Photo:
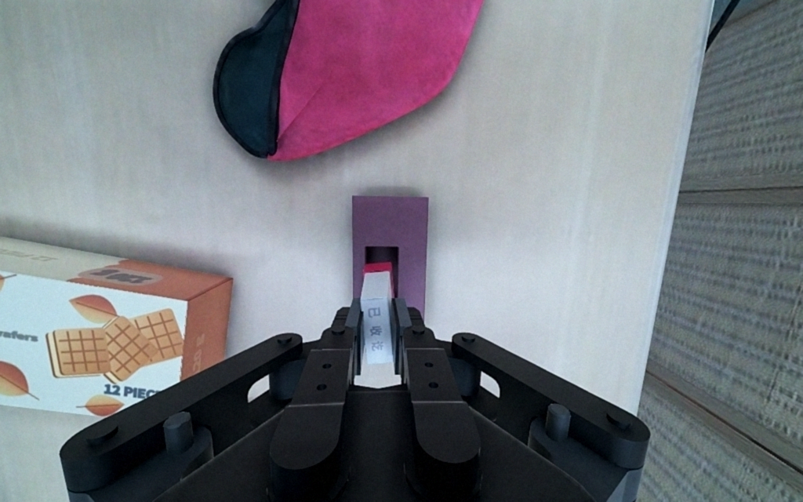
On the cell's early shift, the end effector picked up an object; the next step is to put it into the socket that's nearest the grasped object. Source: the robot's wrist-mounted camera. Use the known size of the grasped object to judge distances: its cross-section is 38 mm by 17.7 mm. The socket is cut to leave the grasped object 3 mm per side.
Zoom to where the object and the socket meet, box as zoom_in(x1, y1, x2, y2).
zoom_in(300, 190, 460, 350)
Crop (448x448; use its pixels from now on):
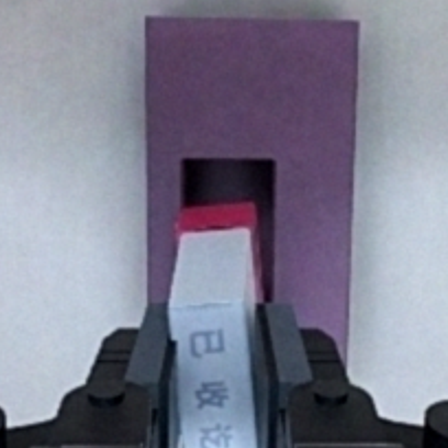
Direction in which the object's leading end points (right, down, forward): [-0.04, -0.17, 0.99]
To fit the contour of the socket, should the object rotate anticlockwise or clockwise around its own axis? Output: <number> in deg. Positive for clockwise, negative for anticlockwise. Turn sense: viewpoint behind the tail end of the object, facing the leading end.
6
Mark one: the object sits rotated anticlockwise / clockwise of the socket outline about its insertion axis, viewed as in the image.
anticlockwise
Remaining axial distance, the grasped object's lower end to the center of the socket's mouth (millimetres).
Hard to tell when looking along the axis: probably 0 to 18 mm. A look from the side would settle it.
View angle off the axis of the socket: 15°
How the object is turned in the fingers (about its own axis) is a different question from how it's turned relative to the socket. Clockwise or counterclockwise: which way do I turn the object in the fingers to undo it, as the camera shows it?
clockwise
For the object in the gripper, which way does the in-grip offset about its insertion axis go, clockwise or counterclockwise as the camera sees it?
counterclockwise
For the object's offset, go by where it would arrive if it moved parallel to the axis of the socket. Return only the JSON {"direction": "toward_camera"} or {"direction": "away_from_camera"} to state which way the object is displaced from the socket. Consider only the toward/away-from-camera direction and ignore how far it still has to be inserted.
{"direction": "away_from_camera"}
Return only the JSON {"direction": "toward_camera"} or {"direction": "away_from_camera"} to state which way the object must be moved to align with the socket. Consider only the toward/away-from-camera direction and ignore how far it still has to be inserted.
{"direction": "toward_camera"}
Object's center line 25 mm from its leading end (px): (222, 315)
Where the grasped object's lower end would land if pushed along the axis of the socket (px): (225, 271)
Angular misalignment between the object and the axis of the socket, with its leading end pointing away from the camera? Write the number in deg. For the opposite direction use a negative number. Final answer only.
0
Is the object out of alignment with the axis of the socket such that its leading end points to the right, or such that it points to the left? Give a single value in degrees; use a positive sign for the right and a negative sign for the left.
1
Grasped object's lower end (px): (225, 281)
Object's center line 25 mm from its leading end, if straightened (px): (223, 316)
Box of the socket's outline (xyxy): [180, 157, 276, 327]
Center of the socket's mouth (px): (227, 244)
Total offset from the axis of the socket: 7 mm
